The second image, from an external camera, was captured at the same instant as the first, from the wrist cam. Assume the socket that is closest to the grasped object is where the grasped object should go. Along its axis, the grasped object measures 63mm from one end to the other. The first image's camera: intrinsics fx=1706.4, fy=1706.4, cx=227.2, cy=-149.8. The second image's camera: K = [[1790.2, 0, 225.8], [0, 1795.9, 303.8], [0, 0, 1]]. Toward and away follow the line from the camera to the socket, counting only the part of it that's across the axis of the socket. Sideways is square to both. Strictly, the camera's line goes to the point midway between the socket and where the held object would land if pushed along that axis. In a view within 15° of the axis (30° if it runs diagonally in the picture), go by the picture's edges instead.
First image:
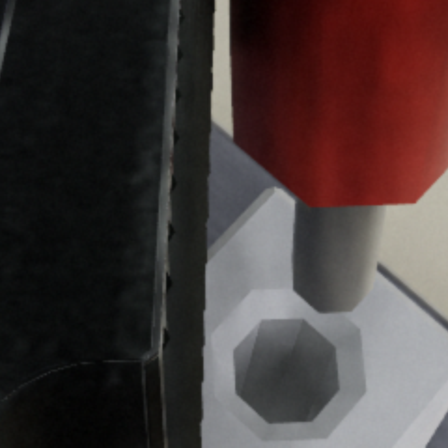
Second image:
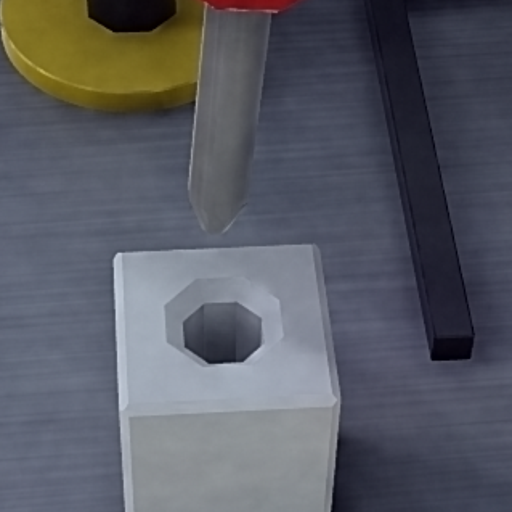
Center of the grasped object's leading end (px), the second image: (214, 227)
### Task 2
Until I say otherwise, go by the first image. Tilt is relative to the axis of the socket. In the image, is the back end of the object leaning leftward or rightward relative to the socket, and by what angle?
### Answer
Leftward, 4.9°
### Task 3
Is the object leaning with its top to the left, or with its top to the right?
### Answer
Top to the left
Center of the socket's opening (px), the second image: (223, 320)
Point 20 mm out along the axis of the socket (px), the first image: (316, 278)
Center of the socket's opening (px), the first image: (288, 362)
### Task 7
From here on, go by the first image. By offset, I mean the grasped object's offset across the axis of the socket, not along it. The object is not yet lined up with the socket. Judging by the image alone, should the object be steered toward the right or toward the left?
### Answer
Toward the left
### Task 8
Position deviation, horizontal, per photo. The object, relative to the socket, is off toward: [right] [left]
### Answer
Right
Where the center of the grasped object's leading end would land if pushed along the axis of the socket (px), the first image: (305, 363)
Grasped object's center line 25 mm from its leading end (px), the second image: (235, 36)
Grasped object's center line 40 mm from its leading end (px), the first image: (358, 44)
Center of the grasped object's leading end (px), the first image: (329, 298)
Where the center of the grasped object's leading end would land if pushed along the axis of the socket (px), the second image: (213, 328)
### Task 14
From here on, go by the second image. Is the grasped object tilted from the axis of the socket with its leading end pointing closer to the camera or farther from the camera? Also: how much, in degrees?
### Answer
Closer, 2.4 degrees
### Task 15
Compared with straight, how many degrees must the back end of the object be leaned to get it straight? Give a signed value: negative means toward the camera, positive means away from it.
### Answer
-2.4°
